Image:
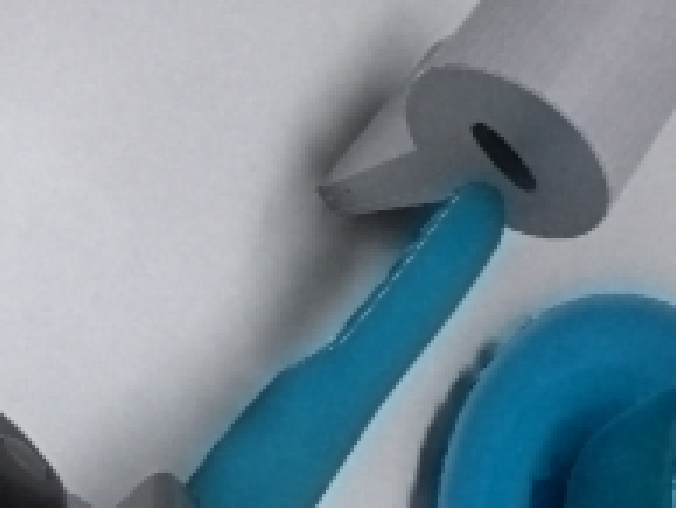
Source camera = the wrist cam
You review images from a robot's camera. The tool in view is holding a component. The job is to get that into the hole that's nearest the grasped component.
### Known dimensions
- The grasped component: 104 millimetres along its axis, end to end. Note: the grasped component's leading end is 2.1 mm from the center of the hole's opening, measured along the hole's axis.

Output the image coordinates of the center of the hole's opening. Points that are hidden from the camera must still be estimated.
(504, 157)
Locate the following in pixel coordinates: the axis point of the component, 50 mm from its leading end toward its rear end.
(335, 401)
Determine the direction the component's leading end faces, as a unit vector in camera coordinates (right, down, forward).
[0.51, -0.69, 0.50]
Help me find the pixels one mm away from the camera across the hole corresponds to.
3.5
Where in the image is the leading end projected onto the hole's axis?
(497, 166)
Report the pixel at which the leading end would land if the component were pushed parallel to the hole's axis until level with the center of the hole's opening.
(502, 183)
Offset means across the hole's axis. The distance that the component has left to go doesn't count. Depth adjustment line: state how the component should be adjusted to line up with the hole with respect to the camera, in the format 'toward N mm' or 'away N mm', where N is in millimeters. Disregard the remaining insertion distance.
toward 7 mm
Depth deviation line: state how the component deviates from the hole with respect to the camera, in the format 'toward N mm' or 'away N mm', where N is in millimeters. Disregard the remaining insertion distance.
away 7 mm
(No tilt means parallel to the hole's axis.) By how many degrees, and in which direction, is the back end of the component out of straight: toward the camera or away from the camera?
11°, toward the camera
